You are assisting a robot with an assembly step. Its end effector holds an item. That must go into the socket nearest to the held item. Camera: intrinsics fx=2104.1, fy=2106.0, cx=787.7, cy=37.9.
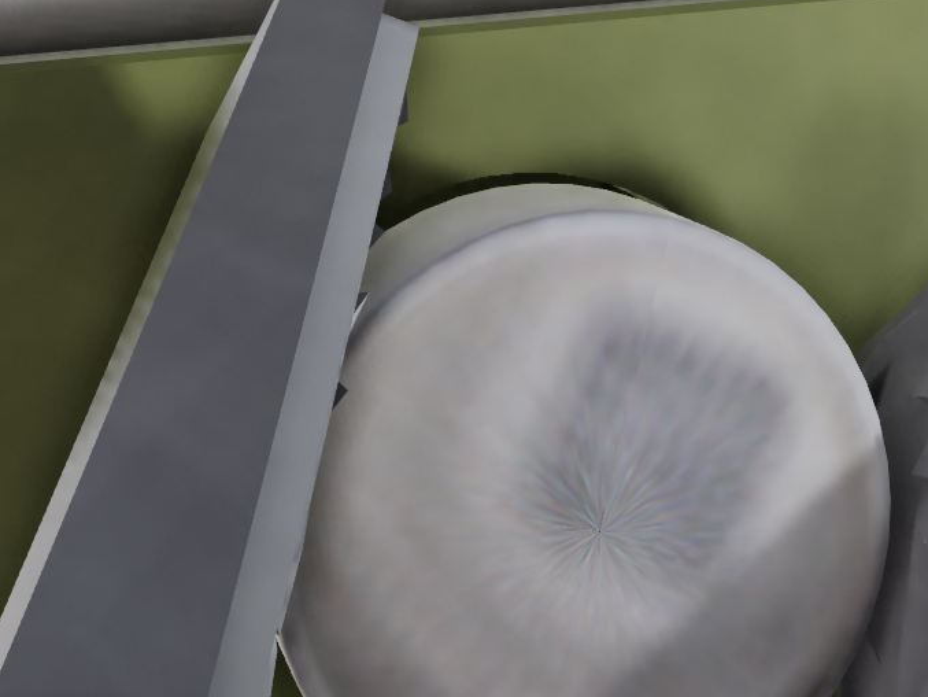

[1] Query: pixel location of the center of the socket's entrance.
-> (526, 458)

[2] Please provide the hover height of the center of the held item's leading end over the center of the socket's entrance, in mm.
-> 9.9

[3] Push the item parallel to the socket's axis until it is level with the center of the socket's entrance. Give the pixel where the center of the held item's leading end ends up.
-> (500, 433)

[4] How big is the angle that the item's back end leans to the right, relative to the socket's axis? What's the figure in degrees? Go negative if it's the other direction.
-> 1

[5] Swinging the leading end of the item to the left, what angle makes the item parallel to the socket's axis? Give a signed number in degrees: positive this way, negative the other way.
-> -1

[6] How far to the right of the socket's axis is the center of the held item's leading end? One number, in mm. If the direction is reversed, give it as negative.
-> -1.5

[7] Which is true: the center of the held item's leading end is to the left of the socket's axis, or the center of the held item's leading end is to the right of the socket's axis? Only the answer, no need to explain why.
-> Left

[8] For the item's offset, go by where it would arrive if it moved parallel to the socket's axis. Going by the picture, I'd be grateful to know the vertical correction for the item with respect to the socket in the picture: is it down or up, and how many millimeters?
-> Down, 1.5 mm

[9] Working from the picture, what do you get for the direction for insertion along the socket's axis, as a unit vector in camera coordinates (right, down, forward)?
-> [-0.31, -0.02, 0.95]

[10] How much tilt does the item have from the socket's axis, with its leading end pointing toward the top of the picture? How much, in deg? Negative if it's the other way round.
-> 0

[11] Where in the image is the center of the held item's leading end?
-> (534, 470)

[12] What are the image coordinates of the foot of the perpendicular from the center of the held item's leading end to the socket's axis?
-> (562, 496)

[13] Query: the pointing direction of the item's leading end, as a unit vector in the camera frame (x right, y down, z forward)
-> [-0.33, -0.01, 0.94]
